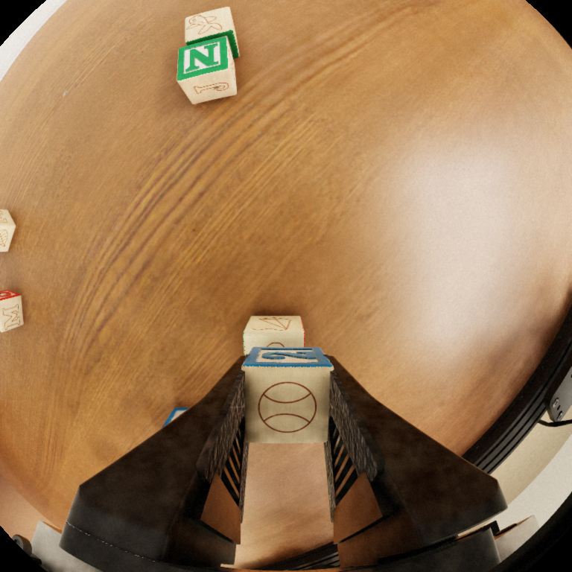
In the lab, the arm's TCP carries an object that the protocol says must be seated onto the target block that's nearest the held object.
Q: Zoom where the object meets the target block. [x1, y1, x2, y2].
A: [200, 290, 380, 470]
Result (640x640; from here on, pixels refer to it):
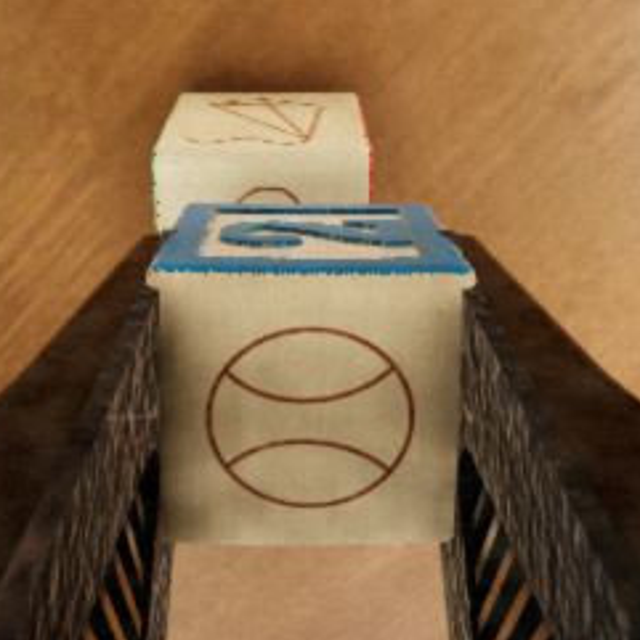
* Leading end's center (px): (305, 318)
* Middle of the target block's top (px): (262, 252)
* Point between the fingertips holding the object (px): (307, 277)
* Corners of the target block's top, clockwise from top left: (148, 150), (373, 150), (369, 342), (161, 342)
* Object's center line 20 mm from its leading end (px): (308, 380)
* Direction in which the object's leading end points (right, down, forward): [-0.02, 0.03, 1.00]
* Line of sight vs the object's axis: 19°
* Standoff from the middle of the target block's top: 15 mm
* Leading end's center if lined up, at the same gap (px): (258, 304)
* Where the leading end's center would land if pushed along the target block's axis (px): (304, 265)
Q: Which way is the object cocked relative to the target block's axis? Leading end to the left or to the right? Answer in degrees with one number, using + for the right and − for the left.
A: 0
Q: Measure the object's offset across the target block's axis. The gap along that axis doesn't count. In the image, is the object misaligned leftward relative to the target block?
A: No
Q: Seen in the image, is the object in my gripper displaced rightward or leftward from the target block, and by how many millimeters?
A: Rightward, 6 mm
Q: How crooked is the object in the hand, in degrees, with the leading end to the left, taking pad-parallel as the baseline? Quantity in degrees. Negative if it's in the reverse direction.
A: 0
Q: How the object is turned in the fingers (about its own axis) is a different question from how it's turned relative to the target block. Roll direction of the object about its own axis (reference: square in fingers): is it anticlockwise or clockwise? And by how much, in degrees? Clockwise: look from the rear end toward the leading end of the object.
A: 0°
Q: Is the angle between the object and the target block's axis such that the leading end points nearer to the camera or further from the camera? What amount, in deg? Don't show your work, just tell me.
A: 10° further
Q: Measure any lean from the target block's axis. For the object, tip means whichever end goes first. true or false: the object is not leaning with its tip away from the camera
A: false
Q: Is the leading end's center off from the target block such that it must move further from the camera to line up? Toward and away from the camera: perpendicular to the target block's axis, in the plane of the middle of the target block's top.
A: No
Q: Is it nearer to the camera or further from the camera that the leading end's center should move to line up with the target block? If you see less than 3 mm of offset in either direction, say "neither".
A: neither
